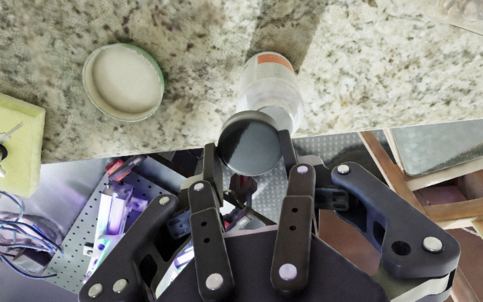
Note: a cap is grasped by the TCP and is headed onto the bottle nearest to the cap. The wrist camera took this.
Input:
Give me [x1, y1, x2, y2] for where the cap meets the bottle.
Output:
[170, 30, 340, 200]
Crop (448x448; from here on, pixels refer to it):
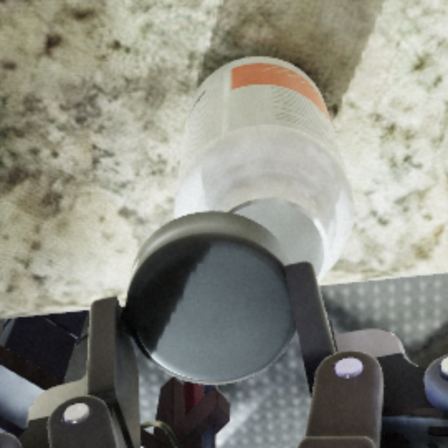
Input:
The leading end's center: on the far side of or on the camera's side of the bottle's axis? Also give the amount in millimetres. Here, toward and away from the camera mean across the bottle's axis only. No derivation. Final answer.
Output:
Far side, 1.0 mm
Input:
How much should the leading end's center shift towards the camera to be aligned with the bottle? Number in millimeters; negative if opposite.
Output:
1.0
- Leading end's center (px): [212, 286]
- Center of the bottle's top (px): [267, 255]
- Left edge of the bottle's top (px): [204, 257]
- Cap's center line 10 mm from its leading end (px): [212, 307]
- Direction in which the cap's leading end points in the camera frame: [0.03, -0.51, 0.86]
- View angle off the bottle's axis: 26.8°
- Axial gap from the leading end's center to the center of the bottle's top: 13.7 mm
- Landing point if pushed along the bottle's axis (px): [213, 260]
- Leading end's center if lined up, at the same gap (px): [269, 281]
